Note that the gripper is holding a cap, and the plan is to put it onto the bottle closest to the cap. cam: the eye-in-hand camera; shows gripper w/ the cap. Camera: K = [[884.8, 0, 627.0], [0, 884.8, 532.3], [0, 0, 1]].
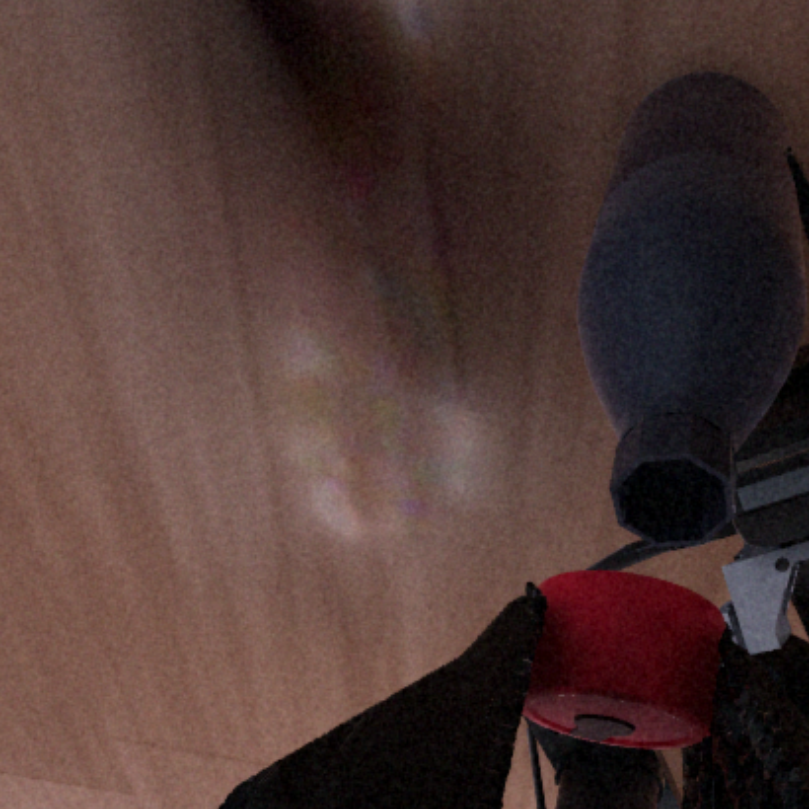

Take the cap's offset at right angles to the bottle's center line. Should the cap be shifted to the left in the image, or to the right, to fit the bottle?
It should be shifted to the right.

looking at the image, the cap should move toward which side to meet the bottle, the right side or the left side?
the right side

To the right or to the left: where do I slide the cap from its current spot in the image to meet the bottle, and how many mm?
To the right, 6 mm

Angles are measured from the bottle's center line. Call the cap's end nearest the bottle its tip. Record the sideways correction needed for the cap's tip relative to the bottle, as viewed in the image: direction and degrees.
Left, 3°

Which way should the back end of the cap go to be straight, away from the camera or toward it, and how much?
Toward the camera, 21 degrees.

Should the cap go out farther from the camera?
Yes
